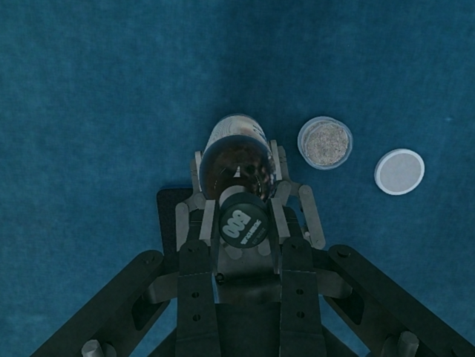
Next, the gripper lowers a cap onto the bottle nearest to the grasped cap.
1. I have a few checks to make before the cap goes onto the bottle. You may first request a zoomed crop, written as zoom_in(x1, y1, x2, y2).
zoom_in(180, 150, 280, 250)
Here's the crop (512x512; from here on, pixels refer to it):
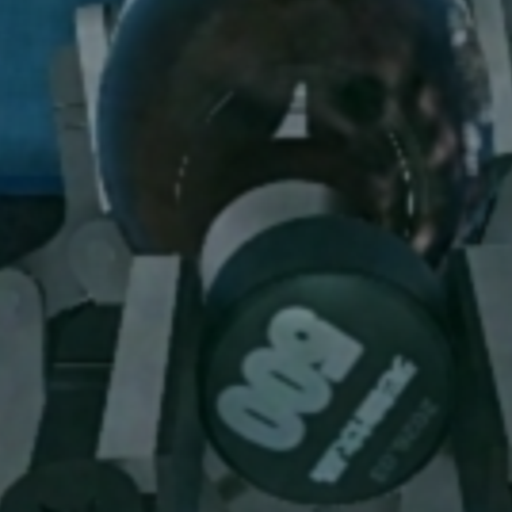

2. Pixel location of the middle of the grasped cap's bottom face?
[324, 329]

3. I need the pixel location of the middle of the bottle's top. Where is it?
[294, 269]

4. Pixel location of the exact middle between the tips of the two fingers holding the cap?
[325, 355]

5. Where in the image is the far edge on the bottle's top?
[296, 354]

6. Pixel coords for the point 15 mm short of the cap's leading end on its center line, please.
[327, 391]

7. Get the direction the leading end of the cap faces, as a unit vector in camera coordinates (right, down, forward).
[0.00, -0.33, 0.95]

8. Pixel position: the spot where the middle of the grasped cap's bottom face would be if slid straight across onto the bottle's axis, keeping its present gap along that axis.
[294, 351]

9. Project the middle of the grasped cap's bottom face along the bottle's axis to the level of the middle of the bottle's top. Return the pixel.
[321, 248]

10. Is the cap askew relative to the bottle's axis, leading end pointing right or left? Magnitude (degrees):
0°

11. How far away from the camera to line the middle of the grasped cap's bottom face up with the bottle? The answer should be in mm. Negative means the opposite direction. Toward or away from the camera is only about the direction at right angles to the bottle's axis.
+2.8

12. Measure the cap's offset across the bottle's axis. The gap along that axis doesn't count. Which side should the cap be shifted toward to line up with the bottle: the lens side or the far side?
the far side

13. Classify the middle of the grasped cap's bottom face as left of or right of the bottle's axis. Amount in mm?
right, 3.5 mm

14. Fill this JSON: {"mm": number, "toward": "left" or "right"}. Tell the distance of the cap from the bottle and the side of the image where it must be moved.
{"mm": 3.5, "toward": "left"}
